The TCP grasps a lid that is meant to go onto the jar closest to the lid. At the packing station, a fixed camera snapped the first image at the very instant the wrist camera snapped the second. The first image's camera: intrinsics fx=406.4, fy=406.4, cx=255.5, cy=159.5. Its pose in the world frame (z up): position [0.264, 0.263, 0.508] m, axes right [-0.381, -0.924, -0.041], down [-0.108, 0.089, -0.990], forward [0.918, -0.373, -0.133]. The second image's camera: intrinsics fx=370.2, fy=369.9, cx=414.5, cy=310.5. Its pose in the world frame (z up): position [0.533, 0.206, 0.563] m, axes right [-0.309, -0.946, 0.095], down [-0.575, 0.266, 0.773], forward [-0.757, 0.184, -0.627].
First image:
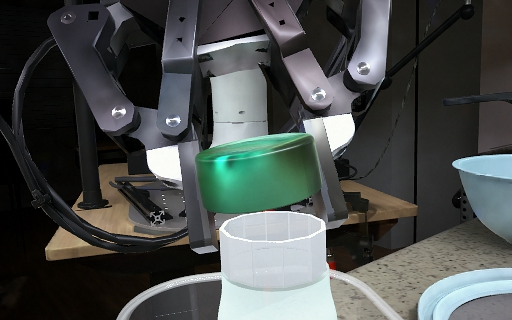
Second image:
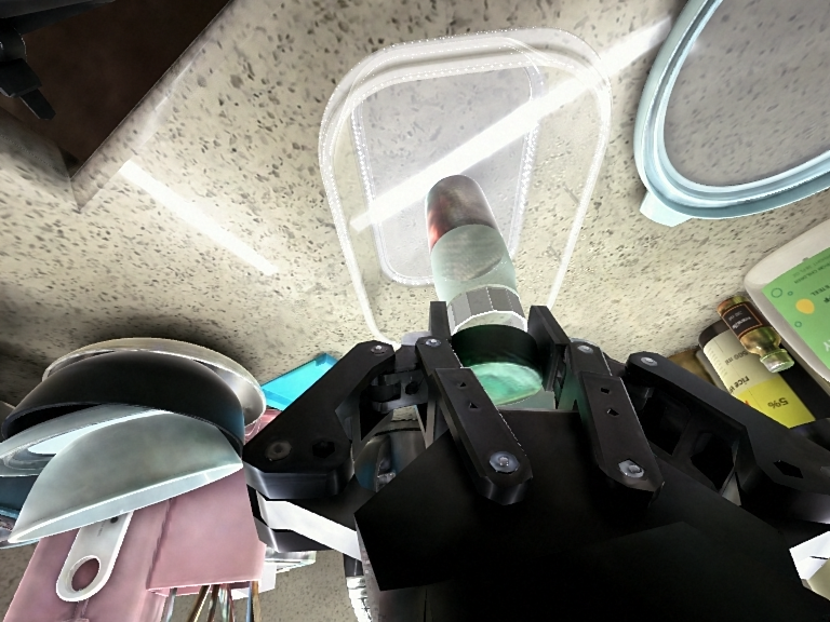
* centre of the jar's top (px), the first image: (272, 225)
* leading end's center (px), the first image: (262, 193)
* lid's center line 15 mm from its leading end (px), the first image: (254, 151)
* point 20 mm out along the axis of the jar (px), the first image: (270, 166)
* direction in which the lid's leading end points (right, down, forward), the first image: [0.17, 0.97, 0.16]
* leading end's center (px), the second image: (488, 351)
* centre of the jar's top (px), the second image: (488, 334)
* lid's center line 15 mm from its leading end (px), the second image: (491, 382)
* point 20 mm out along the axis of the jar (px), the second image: (499, 372)
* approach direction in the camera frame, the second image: [-0.10, -0.77, 0.63]
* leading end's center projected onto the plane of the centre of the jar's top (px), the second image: (483, 331)
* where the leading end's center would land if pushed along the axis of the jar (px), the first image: (263, 223)
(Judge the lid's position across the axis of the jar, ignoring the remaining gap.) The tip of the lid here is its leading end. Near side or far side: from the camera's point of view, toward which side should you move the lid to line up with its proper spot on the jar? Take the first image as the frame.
Near side
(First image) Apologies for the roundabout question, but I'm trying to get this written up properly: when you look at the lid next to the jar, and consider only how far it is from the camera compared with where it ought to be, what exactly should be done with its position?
Move it closer to the camera
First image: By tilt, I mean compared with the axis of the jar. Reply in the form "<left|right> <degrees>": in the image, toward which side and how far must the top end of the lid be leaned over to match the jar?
right 7.6
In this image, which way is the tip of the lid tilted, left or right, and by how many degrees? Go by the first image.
Right, 7.6 degrees
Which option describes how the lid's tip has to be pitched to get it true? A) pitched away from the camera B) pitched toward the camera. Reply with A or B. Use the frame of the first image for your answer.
B
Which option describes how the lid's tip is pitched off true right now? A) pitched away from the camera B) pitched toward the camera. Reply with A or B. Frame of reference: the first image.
A
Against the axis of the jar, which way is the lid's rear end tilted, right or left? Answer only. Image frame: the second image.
left
